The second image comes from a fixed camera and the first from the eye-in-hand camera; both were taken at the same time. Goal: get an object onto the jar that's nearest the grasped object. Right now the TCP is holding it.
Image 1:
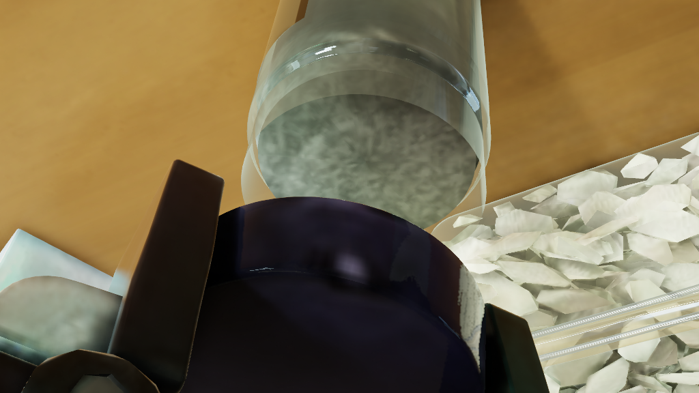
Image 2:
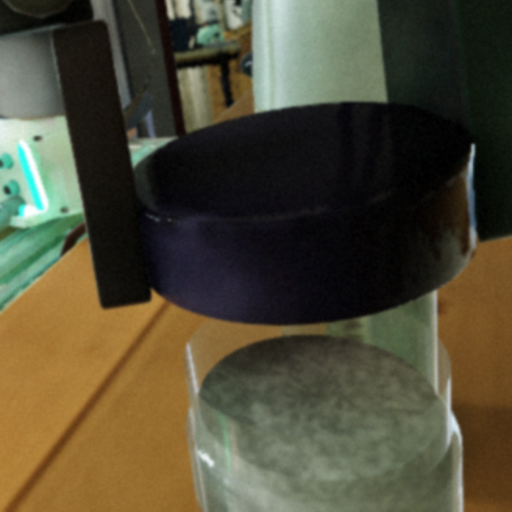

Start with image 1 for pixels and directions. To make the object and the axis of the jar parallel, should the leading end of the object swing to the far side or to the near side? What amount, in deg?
0°
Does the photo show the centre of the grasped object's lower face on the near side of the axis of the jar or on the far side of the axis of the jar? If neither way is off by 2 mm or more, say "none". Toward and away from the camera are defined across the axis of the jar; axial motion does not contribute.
Far side
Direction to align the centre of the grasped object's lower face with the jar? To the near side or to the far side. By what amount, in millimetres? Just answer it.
Near side, 3 mm
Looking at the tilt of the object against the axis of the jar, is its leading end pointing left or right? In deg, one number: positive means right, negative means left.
3
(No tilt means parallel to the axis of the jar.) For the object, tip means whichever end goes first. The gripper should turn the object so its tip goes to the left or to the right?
So the tip goes to the left.
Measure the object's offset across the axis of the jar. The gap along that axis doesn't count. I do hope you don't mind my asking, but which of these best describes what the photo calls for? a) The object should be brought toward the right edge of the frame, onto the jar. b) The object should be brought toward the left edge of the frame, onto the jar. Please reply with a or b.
a
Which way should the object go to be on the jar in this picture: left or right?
right
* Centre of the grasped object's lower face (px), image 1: [327, 313]
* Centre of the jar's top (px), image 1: [365, 162]
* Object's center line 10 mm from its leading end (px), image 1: [315, 370]
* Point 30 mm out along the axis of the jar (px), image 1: [352, 298]
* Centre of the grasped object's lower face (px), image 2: [294, 237]
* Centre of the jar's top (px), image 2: [311, 396]
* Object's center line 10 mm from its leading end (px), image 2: [285, 172]
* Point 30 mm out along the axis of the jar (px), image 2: [296, 228]
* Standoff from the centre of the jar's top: 31 mm
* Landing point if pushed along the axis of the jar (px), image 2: [310, 414]
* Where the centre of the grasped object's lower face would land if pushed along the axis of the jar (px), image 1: [345, 173]
